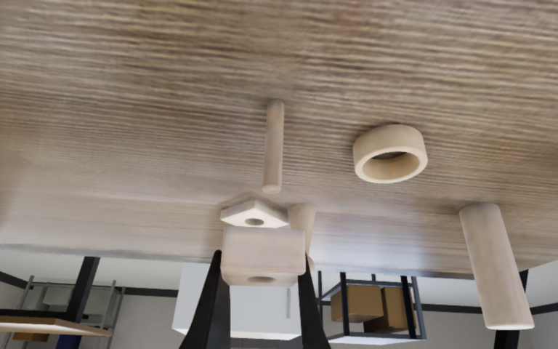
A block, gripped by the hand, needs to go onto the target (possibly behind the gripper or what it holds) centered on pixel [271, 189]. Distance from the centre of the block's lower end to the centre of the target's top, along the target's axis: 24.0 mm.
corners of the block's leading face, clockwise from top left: (223, 225), (305, 228), (293, 250), (225, 248)
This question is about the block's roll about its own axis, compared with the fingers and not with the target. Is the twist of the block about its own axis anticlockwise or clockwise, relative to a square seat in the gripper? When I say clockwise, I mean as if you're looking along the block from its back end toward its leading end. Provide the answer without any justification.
clockwise
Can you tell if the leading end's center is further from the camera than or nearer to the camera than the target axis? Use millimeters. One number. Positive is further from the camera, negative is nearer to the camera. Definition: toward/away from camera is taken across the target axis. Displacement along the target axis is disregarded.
-2.9
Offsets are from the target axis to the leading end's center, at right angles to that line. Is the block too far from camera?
No
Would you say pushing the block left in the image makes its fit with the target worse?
Yes
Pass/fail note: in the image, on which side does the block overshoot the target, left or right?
Left
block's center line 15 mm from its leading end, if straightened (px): (259, 277)
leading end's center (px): (262, 239)
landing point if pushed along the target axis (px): (265, 186)
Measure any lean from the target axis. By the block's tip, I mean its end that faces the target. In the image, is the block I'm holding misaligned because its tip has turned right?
No
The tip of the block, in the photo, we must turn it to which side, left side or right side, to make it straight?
right
